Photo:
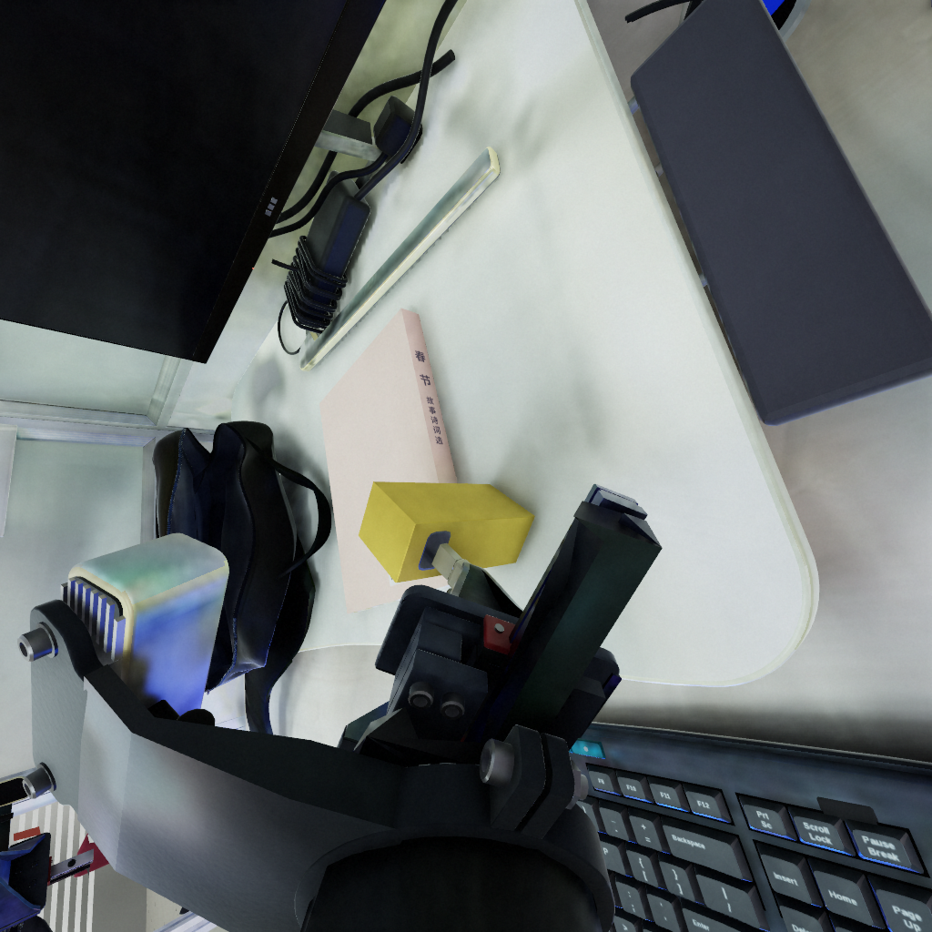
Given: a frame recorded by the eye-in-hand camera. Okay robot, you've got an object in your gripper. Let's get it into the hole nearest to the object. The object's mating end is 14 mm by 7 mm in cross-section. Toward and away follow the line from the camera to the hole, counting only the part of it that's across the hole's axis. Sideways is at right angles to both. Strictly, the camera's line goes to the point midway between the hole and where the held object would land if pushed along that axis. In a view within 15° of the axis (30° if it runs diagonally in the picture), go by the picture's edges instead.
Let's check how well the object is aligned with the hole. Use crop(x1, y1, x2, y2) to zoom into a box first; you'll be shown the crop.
crop(390, 490, 490, 590)
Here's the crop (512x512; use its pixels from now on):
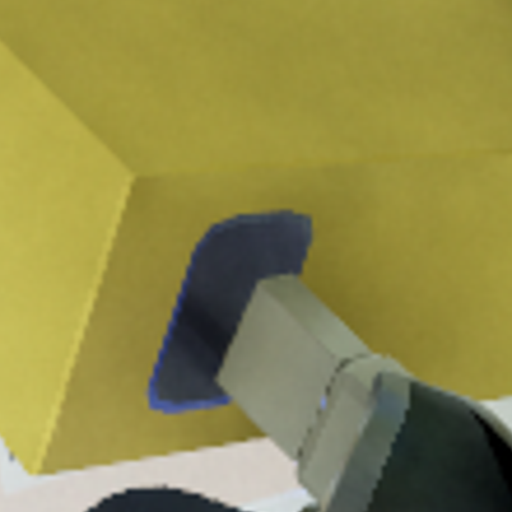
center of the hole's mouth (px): (231, 312)
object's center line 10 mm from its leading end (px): (320, 394)
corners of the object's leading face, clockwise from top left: (256, 278), (292, 270), (247, 371), (212, 381)
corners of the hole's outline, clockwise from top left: (207, 226), (314, 217), (253, 392), (146, 408)
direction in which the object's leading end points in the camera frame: [-0.65, -0.50, 0.57]
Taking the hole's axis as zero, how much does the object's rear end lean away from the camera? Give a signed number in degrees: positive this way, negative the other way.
+8.8
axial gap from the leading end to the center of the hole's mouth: 2.9 mm
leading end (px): (252, 325)
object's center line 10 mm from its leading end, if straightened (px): (313, 388)
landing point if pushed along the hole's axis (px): (235, 308)
